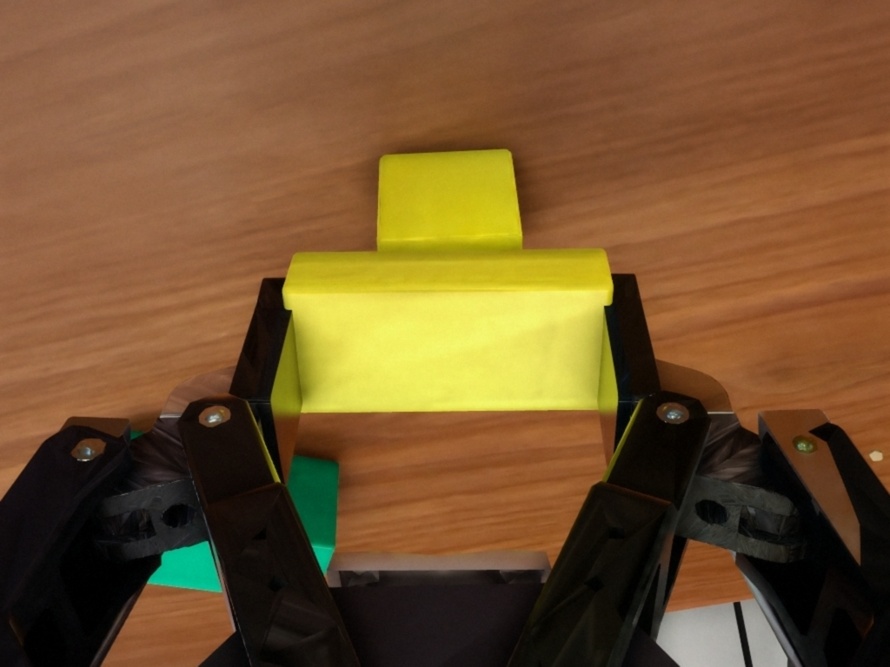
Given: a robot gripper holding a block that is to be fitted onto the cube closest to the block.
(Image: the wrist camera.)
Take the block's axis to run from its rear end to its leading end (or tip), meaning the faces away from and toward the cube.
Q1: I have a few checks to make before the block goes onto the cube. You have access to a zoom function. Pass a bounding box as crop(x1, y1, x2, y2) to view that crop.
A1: crop(260, 130, 710, 580)
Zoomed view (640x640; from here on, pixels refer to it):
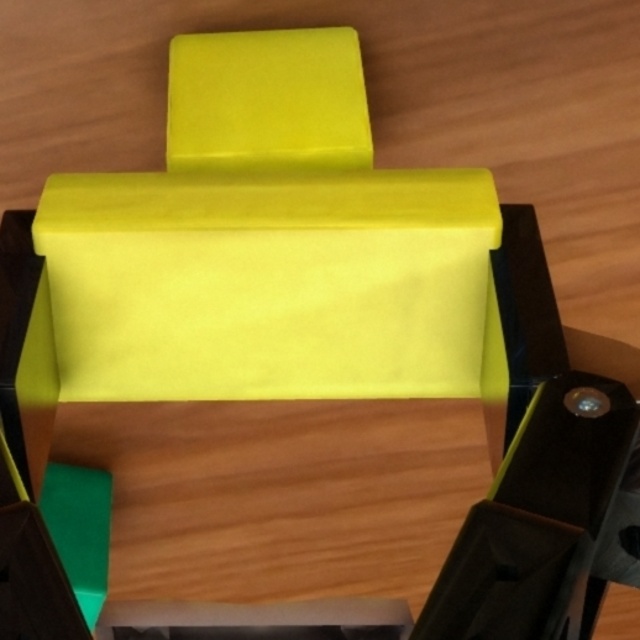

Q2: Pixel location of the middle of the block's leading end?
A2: [270, 258]

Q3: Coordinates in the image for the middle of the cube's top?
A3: [270, 230]

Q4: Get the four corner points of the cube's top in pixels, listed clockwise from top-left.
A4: [159, 155], [374, 144], [370, 297], [175, 307]

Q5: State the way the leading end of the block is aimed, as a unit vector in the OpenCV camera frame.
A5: [0.02, -0.54, 0.84]

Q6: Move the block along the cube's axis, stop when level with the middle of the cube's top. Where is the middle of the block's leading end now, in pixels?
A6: [269, 230]

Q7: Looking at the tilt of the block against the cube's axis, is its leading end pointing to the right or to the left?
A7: right

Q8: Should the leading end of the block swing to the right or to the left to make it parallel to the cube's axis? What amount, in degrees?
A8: left, 3°

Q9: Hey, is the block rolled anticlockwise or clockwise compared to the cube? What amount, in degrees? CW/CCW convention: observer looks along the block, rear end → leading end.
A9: clockwise, 1°

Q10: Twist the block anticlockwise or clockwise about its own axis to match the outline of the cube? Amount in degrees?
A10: anticlockwise, 1°

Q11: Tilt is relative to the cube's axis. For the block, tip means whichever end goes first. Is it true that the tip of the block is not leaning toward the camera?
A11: Yes

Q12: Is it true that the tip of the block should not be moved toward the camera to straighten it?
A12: No

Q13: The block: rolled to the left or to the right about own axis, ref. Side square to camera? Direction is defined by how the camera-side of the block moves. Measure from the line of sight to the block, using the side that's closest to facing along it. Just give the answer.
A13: left

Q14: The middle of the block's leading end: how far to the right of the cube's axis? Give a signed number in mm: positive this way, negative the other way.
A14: -0.2
